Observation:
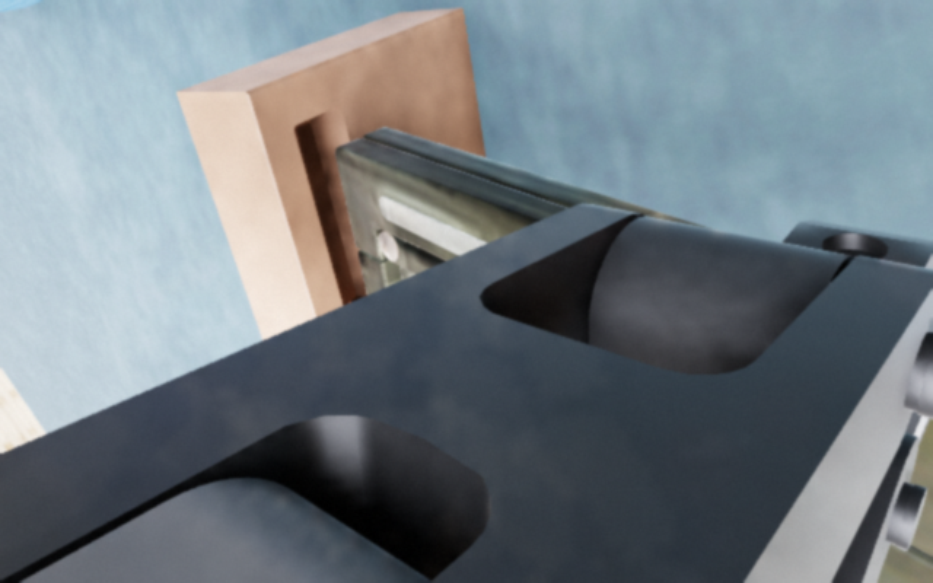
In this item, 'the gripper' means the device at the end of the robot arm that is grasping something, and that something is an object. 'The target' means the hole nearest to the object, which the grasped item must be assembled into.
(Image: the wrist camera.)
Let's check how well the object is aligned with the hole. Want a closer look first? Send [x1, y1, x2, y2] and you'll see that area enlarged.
[180, 20, 630, 470]
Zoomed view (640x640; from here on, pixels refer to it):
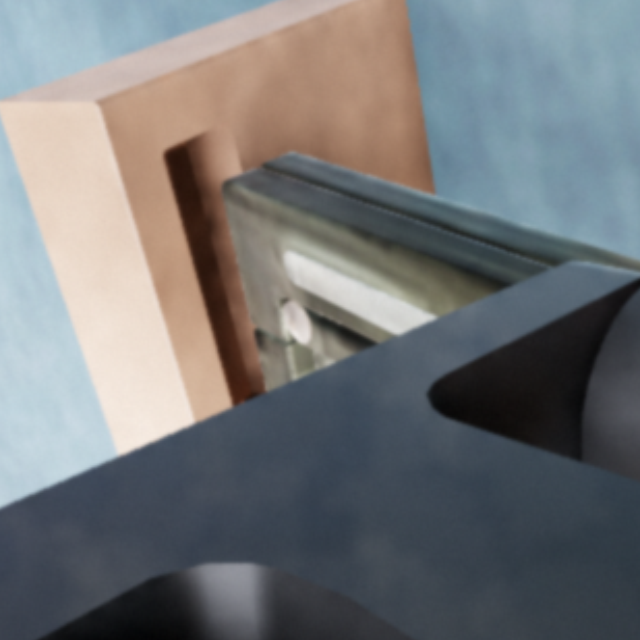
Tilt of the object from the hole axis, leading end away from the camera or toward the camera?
Away
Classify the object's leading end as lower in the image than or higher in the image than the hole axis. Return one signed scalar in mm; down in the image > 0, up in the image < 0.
+2
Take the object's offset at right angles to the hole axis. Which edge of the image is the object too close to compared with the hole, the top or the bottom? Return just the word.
bottom
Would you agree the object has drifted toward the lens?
No
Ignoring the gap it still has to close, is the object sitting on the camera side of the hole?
No
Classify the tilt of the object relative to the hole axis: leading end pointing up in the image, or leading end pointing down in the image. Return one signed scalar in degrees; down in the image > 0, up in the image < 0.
-11
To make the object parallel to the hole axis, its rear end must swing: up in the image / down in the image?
Up
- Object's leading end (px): (285, 309)
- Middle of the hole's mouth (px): (237, 290)
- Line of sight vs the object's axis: 38 deg
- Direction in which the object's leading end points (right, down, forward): [-0.64, -0.33, 0.69]
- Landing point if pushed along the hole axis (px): (263, 306)
